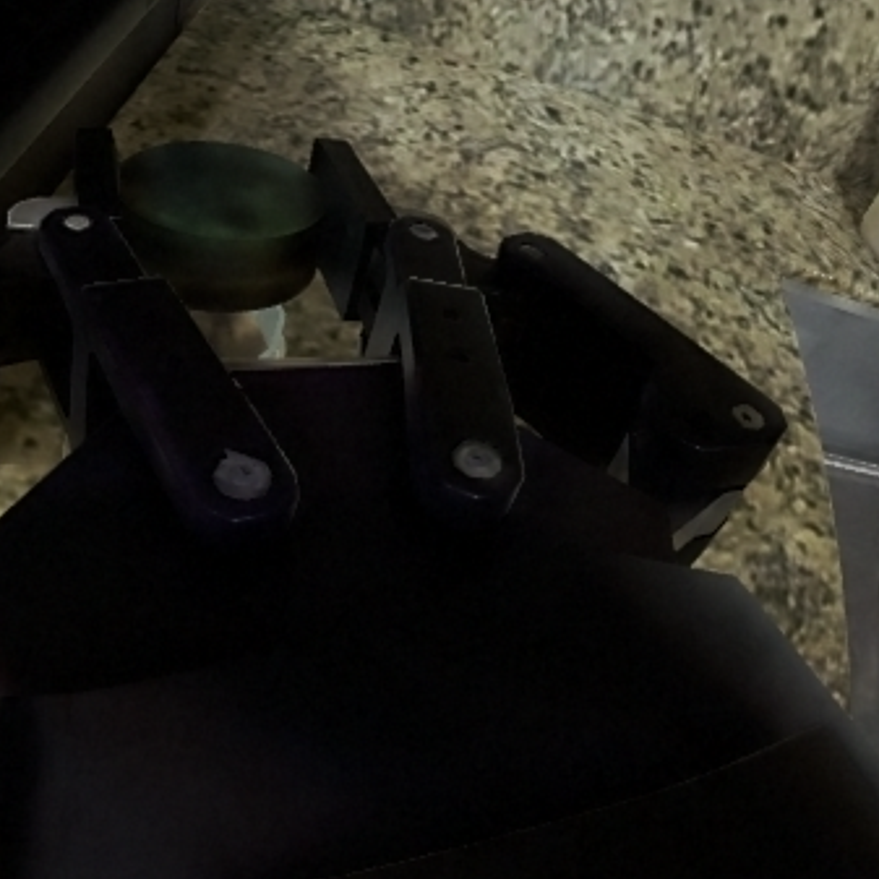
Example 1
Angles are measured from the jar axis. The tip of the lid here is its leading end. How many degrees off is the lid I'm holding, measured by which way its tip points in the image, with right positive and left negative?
3°

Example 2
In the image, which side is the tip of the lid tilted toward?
Right

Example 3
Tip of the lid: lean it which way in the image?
Left

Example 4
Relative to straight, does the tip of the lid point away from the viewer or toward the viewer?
toward

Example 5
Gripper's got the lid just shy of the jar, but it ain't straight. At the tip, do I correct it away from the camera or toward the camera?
Away

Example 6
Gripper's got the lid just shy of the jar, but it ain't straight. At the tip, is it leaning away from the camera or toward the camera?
Toward
